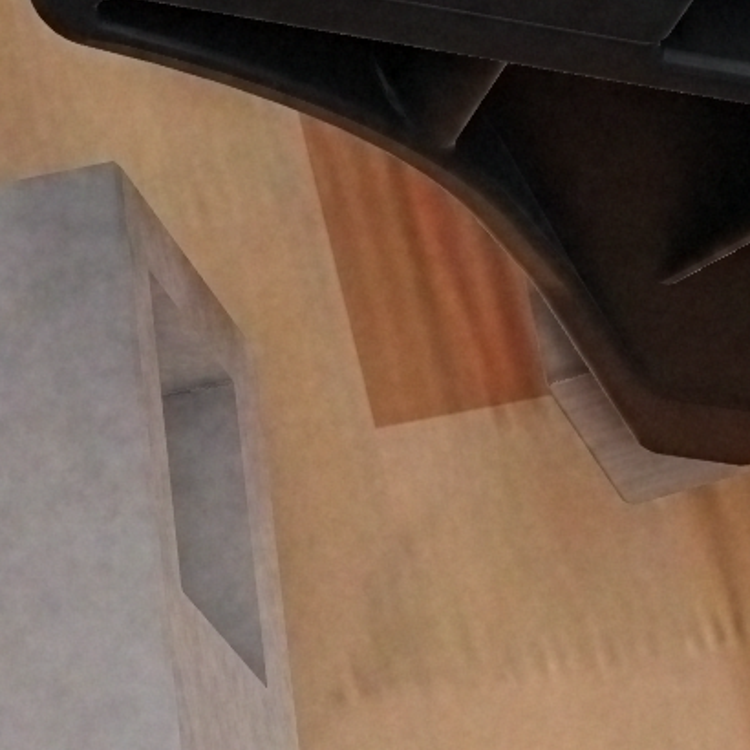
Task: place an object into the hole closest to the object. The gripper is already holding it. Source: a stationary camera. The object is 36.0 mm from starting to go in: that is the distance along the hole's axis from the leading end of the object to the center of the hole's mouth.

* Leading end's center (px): [557, 312]
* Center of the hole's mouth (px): [208, 482]
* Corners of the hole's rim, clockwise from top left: [147, 267], [234, 382], [267, 689], [181, 590]
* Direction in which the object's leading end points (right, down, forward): [-0.93, 0.28, 0.23]
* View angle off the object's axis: 81°
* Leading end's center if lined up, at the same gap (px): [574, 413]
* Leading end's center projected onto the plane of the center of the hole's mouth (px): [192, 382]
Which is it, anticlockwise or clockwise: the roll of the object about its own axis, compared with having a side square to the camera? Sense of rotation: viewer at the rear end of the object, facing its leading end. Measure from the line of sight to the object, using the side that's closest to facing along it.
Clockwise
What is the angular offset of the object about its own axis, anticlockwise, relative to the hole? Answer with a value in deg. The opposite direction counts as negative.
-5
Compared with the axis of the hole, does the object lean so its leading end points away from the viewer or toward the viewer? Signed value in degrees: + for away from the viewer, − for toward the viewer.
1
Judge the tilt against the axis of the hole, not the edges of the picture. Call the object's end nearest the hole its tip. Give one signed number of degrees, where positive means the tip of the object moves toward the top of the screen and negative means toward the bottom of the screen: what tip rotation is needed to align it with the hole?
6
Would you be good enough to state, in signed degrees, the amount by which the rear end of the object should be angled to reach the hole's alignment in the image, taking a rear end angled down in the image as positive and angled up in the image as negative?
+6°
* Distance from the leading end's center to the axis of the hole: 9.8 mm
